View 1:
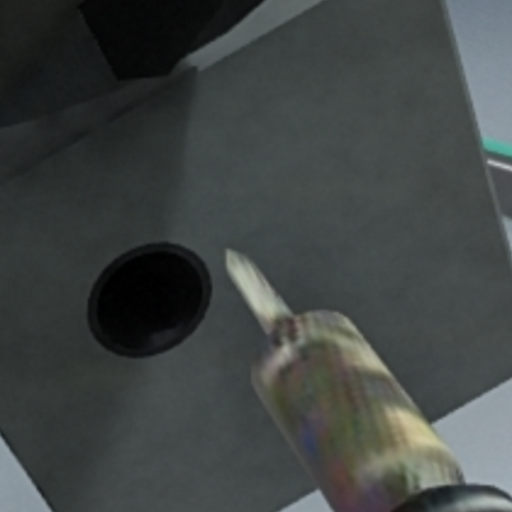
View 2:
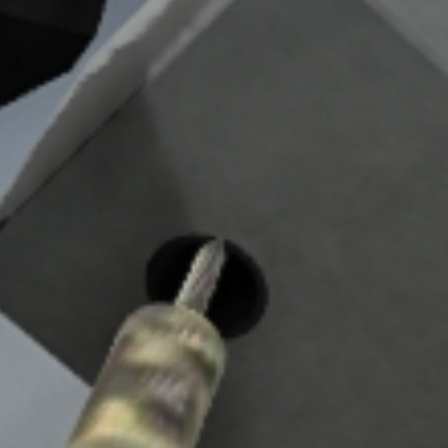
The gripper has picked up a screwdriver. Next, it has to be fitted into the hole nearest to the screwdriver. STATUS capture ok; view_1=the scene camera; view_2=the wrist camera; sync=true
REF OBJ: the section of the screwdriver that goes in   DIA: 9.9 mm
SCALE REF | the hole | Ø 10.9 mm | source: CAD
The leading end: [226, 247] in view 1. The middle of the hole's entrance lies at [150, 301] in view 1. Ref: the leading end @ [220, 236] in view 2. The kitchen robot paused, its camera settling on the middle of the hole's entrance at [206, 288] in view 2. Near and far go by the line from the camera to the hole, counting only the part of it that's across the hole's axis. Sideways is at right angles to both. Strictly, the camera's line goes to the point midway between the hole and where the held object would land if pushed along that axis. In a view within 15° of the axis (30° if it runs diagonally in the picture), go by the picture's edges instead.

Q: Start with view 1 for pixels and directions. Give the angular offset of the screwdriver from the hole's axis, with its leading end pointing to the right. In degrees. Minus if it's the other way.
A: 1
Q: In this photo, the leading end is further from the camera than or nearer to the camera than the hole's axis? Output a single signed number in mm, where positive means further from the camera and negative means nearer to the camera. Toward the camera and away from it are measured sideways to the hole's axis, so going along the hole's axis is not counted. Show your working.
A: View 1: leading end at [226, 247], hole at [150, 301]
View 2: leading end at [220, 236], hole at [206, 288]
Let g be the gap along the axis, d the offset away from view 1's camera, and s the offset to the right in view 1
s ≈ 8.9 mm
In view 1 it looks -0.2 mm out along the axis: 0.61 g + 0.79 d - 0.04 s = -0.2
In view 2 it looks -0.7 mm across the axis (right is positive): 0.97 d + 0.23 s = -0.7
Solving: g = 3.9 mm, d = -2.8 mm
Final answer: -2.8
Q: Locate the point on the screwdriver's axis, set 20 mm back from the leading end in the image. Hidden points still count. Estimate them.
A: [310, 367]
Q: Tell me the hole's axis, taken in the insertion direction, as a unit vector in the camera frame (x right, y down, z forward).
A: [-0.35, -0.61, 0.71]
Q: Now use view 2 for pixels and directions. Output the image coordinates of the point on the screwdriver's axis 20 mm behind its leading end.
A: [169, 356]
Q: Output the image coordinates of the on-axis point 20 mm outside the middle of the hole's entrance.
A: [155, 404]
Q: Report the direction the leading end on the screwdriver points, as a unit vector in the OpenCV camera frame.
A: [0.18, -0.46, 0.87]
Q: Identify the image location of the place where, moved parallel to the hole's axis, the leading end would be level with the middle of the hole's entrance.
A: [229, 216]
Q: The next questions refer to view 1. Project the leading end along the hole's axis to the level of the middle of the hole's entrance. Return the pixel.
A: [211, 228]
